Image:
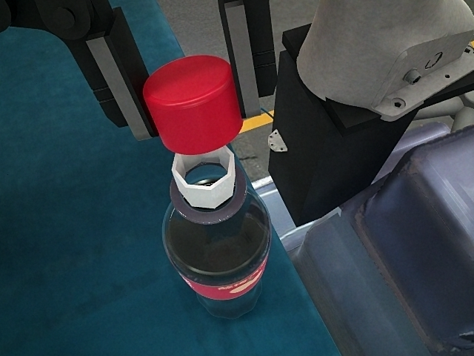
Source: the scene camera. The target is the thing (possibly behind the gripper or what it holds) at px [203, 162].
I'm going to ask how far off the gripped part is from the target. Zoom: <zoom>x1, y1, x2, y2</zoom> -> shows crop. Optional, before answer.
<zoom>100, 10, 300, 210</zoom>
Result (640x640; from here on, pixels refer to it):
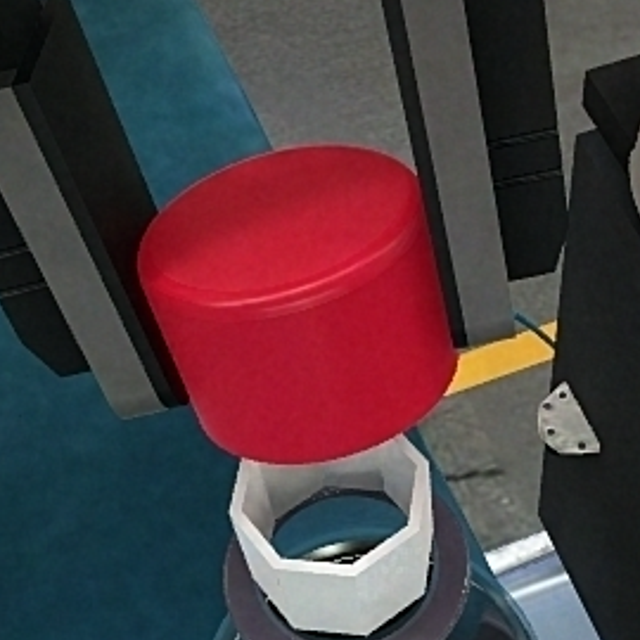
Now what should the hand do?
Swing the gripped part's back end 6 degrees to the right and 18 degrees nearer to the camera, pivoting on its leading end. Move the gripped part 2 mm to the left and 5 mm nearer to the camera. Then push it straight on.
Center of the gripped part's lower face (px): x=326, y=372
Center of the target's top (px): x=329, y=487
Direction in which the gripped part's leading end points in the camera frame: [0.18, 0.69, 0.70]
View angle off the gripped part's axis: 54 degrees
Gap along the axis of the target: 16 mm
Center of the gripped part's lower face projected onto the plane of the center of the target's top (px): x=340, y=447
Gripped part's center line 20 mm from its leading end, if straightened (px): x=304, y=250
